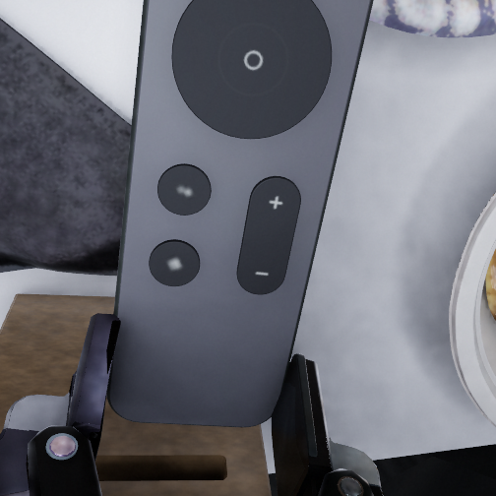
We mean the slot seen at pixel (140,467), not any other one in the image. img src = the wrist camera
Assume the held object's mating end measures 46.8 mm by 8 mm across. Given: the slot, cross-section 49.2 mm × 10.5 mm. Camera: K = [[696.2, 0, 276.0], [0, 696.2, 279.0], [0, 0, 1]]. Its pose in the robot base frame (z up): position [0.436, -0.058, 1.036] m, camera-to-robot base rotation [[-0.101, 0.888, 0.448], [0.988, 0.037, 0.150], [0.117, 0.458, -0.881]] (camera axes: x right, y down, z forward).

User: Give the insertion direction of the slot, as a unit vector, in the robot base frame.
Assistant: [1.00, 0.00, 0.00]
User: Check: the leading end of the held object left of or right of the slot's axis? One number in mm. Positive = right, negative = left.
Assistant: 13.1
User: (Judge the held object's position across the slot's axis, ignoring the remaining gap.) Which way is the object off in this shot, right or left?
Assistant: It's off to the right.
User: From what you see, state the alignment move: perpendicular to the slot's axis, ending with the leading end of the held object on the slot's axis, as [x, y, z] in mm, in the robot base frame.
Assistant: [0.0, -13.1, 0.4]
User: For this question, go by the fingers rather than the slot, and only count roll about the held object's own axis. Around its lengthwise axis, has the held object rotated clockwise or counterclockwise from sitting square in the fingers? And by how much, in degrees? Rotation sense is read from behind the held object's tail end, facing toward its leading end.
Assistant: Counterclockwise, 2 degrees
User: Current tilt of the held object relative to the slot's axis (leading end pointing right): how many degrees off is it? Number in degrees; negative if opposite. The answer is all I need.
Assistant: -5
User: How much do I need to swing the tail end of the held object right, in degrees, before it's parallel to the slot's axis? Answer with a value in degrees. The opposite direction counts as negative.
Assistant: -5
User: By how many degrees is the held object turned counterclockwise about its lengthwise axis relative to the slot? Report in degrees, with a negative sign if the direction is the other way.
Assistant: 1
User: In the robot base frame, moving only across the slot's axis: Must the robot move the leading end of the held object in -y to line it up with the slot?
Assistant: Yes
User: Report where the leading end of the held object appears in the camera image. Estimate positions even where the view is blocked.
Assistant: (189, 419)
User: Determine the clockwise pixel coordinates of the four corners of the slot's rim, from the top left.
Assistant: (53, 455), (225, 455), (227, 480), (47, 481)
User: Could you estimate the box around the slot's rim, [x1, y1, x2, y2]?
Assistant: [47, 455, 227, 481]
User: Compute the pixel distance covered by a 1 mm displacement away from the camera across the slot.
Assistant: 2.5
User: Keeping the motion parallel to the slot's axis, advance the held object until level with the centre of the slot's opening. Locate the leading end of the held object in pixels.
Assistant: (186, 466)
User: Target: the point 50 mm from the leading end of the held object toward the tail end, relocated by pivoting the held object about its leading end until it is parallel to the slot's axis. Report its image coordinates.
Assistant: (199, 255)
